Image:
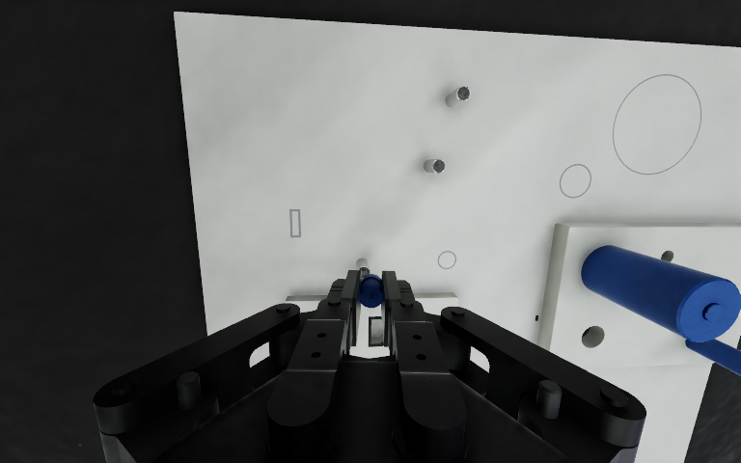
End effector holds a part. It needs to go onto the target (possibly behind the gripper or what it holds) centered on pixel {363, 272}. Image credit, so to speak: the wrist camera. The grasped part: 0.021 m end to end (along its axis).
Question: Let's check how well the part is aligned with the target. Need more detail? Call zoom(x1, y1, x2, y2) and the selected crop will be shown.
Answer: zoom(320, 230, 420, 330)
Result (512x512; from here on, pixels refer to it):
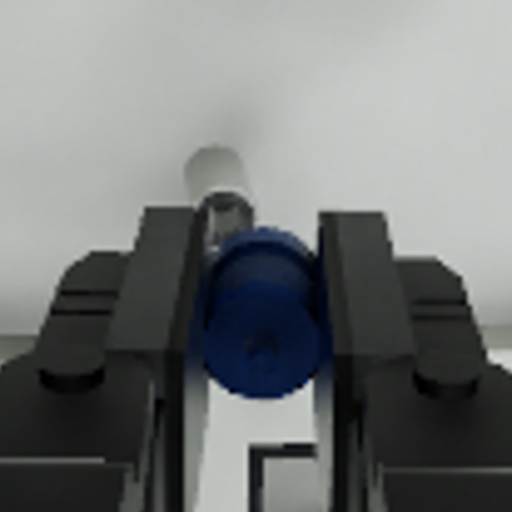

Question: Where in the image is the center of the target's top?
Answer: [224, 219]

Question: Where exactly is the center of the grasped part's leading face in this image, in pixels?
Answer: [263, 280]

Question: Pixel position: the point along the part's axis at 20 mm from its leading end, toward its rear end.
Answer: [261, 362]

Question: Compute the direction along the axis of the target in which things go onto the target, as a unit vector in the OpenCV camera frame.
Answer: [-0.09, -0.21, 0.97]

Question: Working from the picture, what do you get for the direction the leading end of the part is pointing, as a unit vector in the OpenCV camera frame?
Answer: [0.01, -0.22, 0.98]

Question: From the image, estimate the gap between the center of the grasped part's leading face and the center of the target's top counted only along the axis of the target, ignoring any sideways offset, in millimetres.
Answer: 18 mm

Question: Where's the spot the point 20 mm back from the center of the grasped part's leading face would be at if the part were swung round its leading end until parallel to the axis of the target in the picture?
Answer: [284, 361]

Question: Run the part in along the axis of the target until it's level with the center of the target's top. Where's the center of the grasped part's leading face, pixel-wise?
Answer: [248, 220]

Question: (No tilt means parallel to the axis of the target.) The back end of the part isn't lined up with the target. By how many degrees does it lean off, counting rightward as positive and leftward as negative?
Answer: -6°

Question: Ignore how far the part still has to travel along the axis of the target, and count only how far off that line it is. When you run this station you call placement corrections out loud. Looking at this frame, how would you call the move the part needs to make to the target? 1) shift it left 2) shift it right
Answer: 1

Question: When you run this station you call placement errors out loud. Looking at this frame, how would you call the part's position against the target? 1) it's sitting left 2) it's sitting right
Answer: 2

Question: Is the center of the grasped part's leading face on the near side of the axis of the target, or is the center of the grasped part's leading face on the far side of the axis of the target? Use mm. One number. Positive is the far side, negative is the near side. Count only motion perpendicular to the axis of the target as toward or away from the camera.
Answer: 1

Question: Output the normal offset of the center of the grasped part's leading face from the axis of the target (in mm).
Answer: 3 mm
